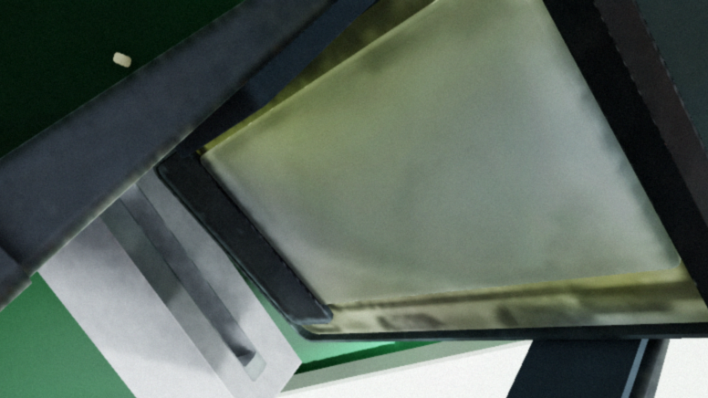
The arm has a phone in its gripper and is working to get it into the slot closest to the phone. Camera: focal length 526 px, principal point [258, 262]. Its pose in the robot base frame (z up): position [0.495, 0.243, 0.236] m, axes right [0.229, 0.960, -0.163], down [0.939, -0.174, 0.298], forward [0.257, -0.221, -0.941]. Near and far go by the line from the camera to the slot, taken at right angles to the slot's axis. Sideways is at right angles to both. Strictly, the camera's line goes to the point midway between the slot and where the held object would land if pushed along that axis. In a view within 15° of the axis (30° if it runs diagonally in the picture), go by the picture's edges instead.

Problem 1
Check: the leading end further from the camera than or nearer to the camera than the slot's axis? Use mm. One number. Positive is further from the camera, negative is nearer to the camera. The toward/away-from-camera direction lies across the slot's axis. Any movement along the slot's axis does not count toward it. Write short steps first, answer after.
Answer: Leading end at [238, 252], slot at [188, 273]
Gap along the axis ≈ 26.7 mm
Pushed straight in, it lands at [192, 276]
Its miss has a component of 2.1 px further from the camera
Scale that way ≈ 2.27 px/mm
Offset = 2.1 / 2.27 = 0.9 mm
Answer: 0.9
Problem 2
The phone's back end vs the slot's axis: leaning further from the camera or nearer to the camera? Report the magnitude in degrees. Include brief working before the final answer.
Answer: If it were straight, the phone would be seen about 43° from end-on
It's seen about 32° from end-on
Its back end leans 43 - 32 = 11° nearer to the camera, so its leading end points further from the camera
Answer: nearer, 11 degrees
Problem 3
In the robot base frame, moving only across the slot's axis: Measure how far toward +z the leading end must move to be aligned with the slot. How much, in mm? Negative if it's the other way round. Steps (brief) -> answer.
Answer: Move toward the bottom of the picture ≈ -1.5 mm, along [0.95, 0.29, 0.15]
Move further from the camera ≈ -0.9 mm, along [-0.01, 0.50, -0.87]
z: -1.5 × 0.15 + -0.9 × -0.87 = 0.6 mm
Answer: 0.6
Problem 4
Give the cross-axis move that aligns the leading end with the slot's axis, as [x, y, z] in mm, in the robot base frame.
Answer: [-1.4, -0.9, 0.6]
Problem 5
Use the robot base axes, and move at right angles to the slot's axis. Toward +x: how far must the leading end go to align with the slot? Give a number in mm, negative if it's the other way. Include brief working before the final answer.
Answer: Move toward the bottom of the picture ≈ -1.5 mm, along [0.95, 0.29, 0.15]
Move further from the camera ≈ -0.9 mm, along [-0.01, 0.50, -0.87]
x: -1.5 × 0.95 + -0.9 × -0.01 = -1.4 mm
Answer: -1.4
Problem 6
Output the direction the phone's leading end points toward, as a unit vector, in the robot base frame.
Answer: [0.21, -0.73, -0.65]
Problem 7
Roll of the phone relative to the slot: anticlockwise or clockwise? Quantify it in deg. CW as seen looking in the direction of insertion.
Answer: anticlockwise, 10 degrees
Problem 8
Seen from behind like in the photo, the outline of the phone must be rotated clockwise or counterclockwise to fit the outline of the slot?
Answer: clockwise
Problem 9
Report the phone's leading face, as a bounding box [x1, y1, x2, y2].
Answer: [149, 153, 314, 341]
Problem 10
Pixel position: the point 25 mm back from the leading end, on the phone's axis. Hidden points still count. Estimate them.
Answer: [284, 239]
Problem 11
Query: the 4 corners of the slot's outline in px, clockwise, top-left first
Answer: [111, 186], [130, 176], [257, 353], [244, 368]
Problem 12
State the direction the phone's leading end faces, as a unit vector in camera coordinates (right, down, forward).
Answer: [-0.55, 0.13, 0.83]
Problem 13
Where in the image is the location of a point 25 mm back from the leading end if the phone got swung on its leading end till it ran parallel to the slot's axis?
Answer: [292, 224]
